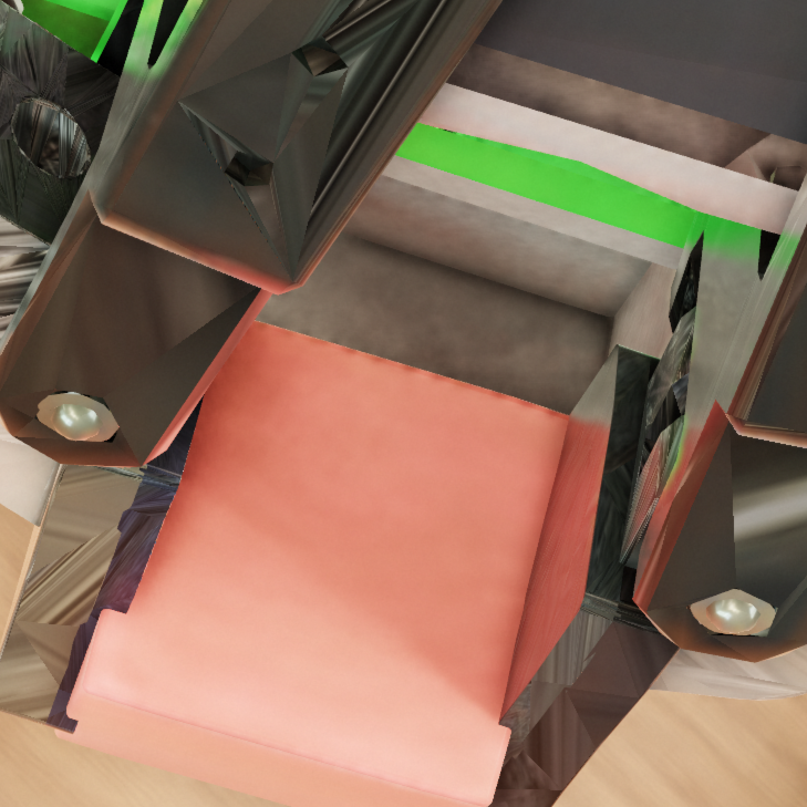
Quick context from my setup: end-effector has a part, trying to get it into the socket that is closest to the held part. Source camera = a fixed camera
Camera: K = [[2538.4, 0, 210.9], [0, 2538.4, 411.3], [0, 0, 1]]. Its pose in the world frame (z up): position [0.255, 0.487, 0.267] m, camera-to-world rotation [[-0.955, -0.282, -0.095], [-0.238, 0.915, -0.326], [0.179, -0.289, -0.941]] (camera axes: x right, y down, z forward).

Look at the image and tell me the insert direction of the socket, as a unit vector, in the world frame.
[-0.02, -0.98, -0.21]
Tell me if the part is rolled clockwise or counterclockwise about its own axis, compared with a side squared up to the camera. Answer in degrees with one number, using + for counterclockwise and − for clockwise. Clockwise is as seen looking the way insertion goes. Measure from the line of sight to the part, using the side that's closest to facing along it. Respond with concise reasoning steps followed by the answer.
Across its leading end, its midline runs from (168, 353) to (535, 461)
Square to the camera, that would run from (167, 358) to (539, 456)
So it's rolled about 6° clockwise
So: -6
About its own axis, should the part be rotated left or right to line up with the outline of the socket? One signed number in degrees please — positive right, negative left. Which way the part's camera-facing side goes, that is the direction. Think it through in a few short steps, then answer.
Across its leading end, its midline runs from (168, 353) to (535, 461)
Matched to the socket, that would run from (169, 351) to (534, 462)
So it's rolled about 2° left
So: 2
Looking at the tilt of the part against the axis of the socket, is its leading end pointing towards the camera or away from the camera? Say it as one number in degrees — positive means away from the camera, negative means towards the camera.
-16
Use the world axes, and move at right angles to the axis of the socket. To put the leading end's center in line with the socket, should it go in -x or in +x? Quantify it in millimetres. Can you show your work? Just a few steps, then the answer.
Move right ≈ 7.3 mm, along [-0.98, -0.02, 0.18]
Move away from the camera ≈ -5.9 mm, along [-0.18, 0.21, -0.96]
x: 7.3 × -0.98 + -5.9 × -0.18 = -6.1 mm
So: 6.1 mm -x
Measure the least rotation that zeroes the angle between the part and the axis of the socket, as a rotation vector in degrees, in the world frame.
[16, 0, -1]
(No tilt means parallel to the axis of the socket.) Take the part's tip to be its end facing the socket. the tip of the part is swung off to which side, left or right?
right
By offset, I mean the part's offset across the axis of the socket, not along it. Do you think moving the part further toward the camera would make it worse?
No
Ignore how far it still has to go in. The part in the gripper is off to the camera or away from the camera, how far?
Away from the camera, 5.9 mm.
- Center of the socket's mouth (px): (467, 338)
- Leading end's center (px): (353, 407)
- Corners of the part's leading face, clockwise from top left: (192, 298), (588, 416), (490, 500), (148, 399)
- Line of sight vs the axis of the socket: 56°
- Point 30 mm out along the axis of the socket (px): (394, 695)
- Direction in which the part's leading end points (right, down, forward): [0.26, -0.93, 0.25]
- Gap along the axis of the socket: 4.4 mm
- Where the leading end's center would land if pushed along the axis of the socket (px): (363, 360)
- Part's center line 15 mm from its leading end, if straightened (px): (314, 578)
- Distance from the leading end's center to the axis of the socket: 9.4 mm
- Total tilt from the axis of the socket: 16°
